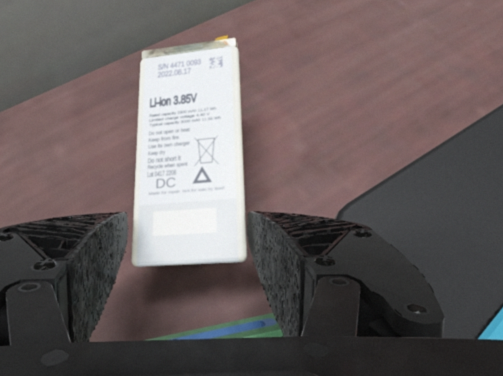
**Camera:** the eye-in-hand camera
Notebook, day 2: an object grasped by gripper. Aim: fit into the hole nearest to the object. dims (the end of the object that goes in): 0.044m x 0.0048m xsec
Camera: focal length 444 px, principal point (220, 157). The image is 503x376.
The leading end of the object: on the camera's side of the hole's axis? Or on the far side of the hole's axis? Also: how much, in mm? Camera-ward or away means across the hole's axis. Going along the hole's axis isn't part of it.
Camera's side, 5.2 mm
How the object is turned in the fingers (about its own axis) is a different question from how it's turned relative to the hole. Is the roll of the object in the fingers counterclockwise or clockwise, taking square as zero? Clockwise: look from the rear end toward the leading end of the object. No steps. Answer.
Clockwise
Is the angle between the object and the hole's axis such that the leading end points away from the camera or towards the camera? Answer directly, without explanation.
Towards
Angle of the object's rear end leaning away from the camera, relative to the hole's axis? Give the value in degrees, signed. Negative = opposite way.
10
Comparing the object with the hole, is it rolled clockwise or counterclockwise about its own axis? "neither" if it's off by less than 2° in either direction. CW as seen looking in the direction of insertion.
Clockwise
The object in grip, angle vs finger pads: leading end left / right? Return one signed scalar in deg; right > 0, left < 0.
0
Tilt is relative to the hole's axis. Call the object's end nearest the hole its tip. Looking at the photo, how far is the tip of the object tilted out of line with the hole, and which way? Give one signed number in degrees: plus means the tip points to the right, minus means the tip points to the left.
-10°
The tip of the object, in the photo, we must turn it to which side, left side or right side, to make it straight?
right
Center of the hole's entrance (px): (200, 336)
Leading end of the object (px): (188, 264)
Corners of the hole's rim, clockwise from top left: (135, 347), (262, 319), (267, 325), (131, 355)
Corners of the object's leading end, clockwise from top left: (130, 266), (245, 261), (247, 262), (134, 267)
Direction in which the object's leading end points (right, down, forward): [0.02, 0.94, -0.33]
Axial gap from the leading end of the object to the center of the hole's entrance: 27.1 mm
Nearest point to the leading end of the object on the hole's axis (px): (187, 263)
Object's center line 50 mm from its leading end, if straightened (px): (165, 134)
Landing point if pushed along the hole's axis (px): (201, 340)
